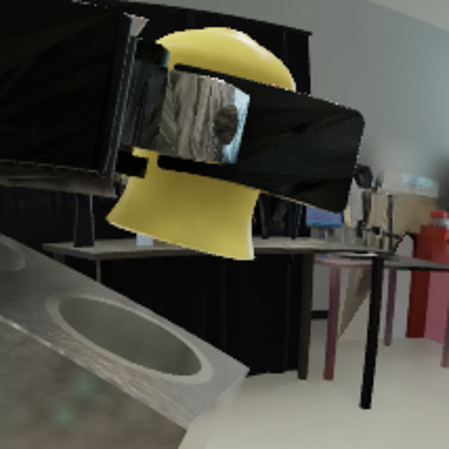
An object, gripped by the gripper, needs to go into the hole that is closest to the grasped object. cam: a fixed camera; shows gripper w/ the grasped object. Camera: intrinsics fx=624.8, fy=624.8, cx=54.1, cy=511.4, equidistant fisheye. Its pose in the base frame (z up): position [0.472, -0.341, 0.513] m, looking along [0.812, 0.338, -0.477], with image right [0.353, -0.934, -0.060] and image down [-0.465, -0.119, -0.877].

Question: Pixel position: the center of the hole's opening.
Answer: x=131, y=333
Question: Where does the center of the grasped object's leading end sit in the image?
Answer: x=180, y=238
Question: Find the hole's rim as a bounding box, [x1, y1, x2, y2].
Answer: [58, 297, 201, 375]
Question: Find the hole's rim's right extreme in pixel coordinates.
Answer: x=201, y=367
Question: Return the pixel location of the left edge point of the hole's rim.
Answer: x=60, y=302
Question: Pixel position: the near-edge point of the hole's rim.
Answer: x=120, y=357
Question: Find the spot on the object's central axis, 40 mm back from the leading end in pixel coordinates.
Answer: x=221, y=71
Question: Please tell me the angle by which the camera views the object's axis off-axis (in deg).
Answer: 84.9 degrees
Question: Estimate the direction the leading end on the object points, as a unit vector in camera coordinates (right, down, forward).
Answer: [-0.19, 0.82, 0.53]
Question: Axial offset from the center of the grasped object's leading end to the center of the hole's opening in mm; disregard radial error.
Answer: 24 mm
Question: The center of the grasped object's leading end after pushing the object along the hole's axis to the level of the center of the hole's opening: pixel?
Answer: x=138, y=328
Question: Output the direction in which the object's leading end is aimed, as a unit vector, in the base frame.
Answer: [-0.02, 0.26, -0.97]
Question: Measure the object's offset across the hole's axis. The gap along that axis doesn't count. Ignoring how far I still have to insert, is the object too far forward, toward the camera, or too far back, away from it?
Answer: It's too far back.
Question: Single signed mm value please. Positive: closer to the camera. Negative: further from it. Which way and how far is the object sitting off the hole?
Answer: -6
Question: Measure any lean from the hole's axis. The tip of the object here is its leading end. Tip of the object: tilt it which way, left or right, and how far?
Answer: 10.2° to the left
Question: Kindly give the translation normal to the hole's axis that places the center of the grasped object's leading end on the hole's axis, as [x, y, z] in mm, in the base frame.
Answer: [-6.5, 0.0, 0.0]
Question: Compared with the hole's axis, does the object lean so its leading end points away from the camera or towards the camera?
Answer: Towards
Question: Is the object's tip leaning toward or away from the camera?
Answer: It's leaning toward the camera.
